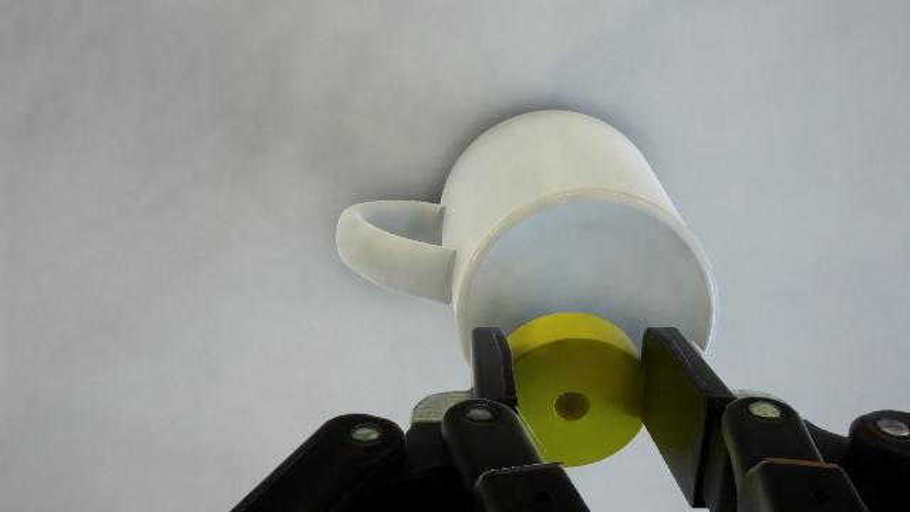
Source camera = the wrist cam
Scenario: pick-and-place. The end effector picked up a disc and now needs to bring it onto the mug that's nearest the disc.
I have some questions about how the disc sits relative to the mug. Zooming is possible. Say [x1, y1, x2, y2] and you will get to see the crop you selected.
[340, 72, 780, 512]
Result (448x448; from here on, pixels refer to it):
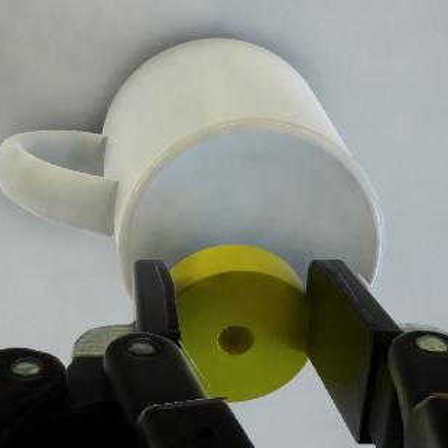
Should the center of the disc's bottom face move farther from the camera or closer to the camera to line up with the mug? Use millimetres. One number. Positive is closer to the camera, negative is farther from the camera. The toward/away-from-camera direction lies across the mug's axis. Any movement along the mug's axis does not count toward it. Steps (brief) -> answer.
Leading end at x=227, y=310, mug at x=250, y=249
Gap along the axis ≈ 10.0 mm
Pushed straight on, it lands at x=223, y=293
Its miss has a component of 34.1 px farther from the camera
Scale that way ≈ 3.84 px/mm
Offset = 34.1 / 3.84 = 8.9 mm
Answer: 8.9
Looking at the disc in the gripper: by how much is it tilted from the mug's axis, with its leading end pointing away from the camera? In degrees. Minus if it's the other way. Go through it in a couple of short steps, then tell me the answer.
If it were straight, the disc would be seen about 25° from end-on
It's seen about 37° from end-on
Its back end leans 37 - 25 = 12° farther from the camera, so its leading end points closer to the camera
Answer: -12
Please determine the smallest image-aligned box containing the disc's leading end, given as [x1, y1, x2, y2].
[149, 243, 304, 372]
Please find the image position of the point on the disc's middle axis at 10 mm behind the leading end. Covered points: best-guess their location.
x=234, y=337
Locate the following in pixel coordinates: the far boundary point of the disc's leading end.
x=246, y=368
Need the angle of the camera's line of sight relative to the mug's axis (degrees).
22
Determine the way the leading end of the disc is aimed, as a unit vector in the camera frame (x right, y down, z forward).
[-0.03, -0.45, 0.89]
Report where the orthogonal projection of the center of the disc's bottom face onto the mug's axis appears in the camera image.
x=256, y=265
